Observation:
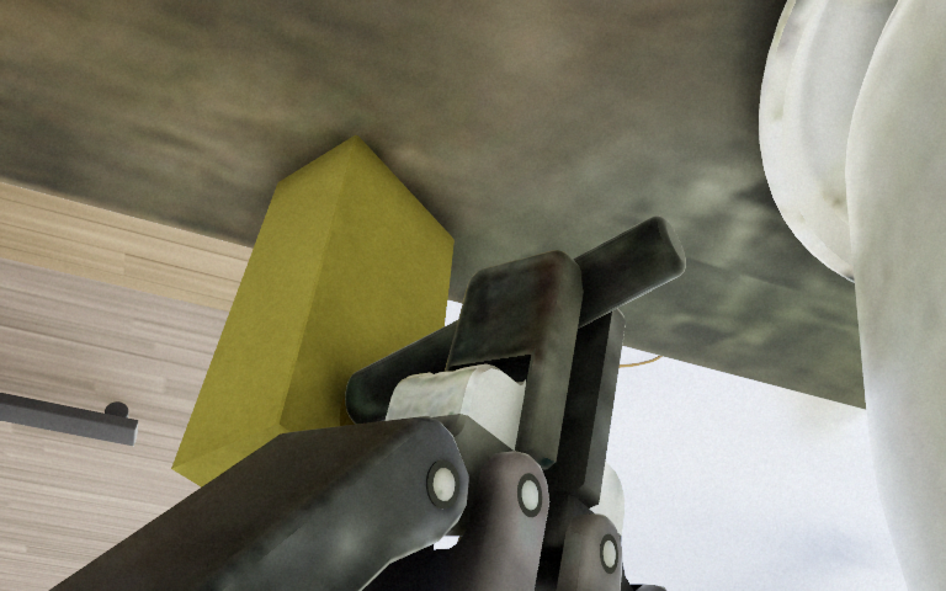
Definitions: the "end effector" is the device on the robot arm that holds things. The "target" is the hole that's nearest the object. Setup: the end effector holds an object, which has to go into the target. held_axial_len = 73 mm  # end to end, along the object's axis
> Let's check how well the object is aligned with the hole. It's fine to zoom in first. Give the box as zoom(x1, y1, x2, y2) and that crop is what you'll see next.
zoom(290, 300, 490, 500)
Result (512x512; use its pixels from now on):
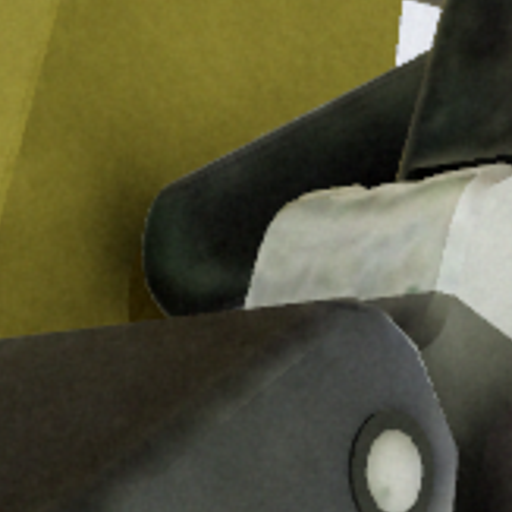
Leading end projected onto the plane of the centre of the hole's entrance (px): (164, 267)
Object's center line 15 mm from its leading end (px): (315, 191)

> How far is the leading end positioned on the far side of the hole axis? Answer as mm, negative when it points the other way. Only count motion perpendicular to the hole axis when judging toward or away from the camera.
-0.3
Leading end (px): (174, 263)
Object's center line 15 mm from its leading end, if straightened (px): (320, 202)
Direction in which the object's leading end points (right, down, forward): [-0.79, 0.43, 0.43]
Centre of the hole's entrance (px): (184, 313)
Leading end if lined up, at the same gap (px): (195, 309)
